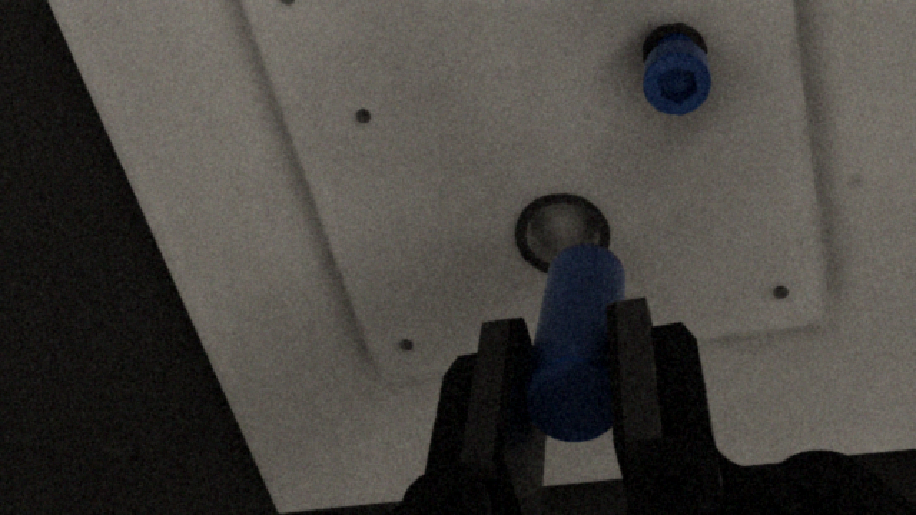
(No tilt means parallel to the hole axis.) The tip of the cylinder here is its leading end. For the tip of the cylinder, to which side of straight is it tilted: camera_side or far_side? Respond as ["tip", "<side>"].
["tip", "far_side"]
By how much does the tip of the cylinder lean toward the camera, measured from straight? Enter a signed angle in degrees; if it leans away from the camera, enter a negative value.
-8°
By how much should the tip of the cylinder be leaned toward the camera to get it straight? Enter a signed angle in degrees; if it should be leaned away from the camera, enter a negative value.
8°
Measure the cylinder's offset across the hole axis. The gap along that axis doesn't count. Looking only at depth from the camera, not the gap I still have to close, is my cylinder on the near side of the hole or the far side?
It's on the near side.
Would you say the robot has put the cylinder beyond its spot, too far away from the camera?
No
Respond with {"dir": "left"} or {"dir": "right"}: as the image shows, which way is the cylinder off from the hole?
{"dir": "right"}
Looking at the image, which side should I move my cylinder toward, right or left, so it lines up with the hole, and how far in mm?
Left, 6.2 mm
